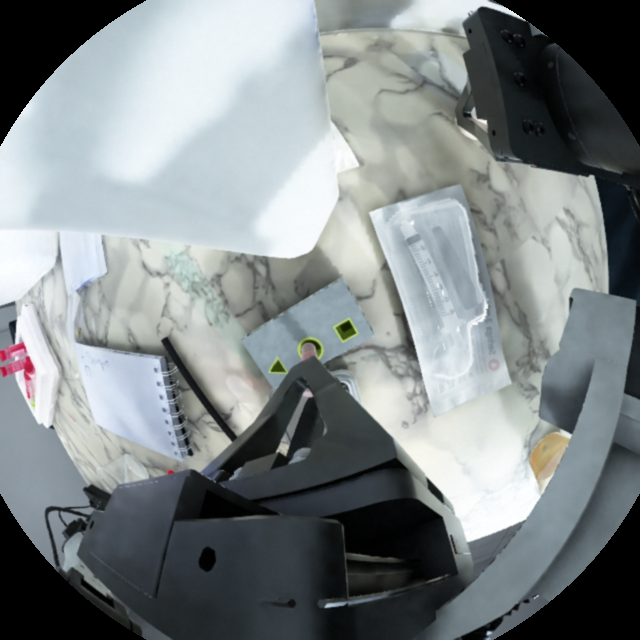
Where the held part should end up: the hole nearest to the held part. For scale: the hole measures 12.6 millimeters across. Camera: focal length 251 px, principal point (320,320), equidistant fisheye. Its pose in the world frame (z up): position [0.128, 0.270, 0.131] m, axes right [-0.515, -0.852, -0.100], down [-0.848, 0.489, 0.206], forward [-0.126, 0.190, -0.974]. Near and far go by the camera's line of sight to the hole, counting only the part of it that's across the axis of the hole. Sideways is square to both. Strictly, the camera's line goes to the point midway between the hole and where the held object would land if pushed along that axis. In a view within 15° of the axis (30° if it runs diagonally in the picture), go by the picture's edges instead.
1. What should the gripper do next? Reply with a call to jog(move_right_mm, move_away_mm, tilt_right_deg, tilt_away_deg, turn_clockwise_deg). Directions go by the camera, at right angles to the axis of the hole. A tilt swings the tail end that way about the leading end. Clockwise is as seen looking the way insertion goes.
jog(1.3, 1.3, -15, -8, 0)
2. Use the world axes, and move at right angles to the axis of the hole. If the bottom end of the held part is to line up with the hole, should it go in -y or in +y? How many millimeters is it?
0.3 mm +y
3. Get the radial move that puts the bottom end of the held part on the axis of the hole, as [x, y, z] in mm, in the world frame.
[-1.9, 0.3, 0.0]
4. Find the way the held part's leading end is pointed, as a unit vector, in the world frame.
[0.30, 0.04, -0.95]
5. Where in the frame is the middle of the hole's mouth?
(310,349)
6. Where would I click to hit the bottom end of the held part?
(308,348)
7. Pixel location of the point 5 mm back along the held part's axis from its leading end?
(309,353)
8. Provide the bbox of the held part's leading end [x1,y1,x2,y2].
[301, 342, 315, 354]
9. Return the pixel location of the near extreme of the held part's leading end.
(311,343)
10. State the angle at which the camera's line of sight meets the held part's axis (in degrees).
32.0
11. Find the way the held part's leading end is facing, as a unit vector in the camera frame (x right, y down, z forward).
[-0.09, -0.43, 0.90]
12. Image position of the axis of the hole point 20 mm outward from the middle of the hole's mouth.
(305,362)
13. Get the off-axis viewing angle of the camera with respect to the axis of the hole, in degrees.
20.3
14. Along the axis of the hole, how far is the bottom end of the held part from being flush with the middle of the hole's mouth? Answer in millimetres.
2.8 mm
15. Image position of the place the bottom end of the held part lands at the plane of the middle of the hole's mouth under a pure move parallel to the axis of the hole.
(309,347)
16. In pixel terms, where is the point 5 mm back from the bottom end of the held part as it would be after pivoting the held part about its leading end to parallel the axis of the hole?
(307,351)
